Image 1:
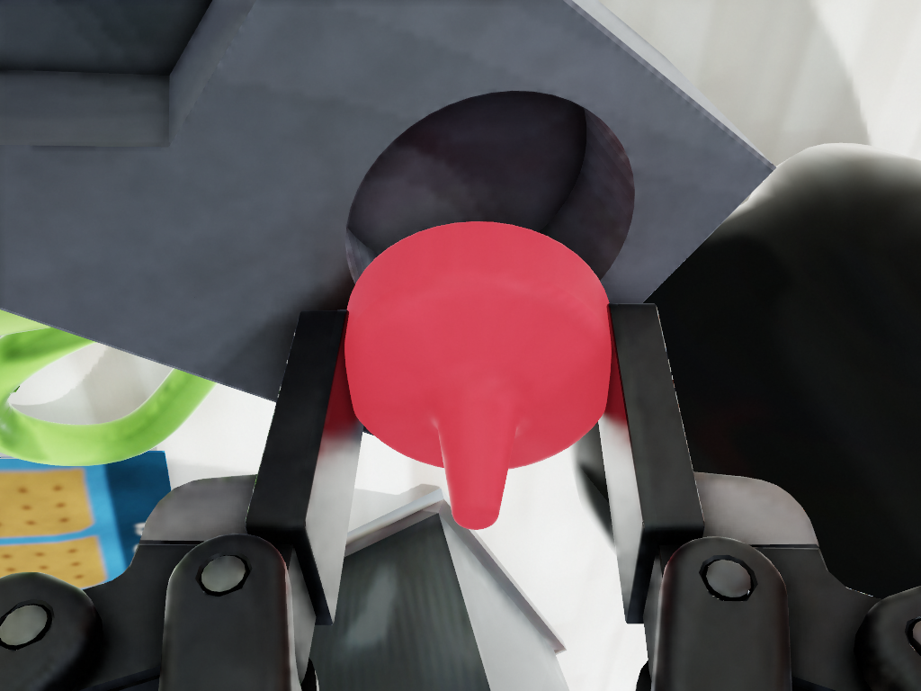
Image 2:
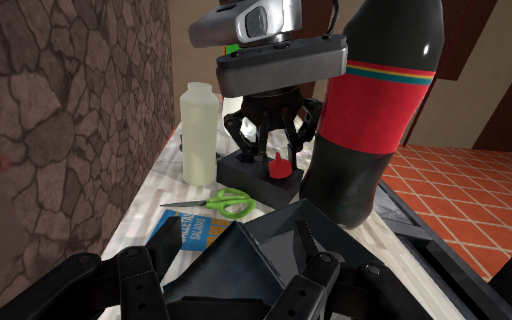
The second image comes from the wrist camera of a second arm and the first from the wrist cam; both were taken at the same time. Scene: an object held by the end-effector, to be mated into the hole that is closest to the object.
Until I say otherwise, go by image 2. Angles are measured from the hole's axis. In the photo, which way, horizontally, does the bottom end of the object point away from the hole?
Right
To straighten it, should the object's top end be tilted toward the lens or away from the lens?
Away from the lens, 5 degrees.
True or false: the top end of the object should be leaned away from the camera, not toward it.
True
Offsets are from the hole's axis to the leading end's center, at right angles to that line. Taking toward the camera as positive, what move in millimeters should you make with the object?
-13.4 mm
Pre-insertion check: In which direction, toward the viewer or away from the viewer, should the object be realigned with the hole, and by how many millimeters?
Away from the viewer, 13.4 mm
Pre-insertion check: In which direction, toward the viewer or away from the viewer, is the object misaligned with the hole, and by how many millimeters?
Toward the viewer, 13.4 mm
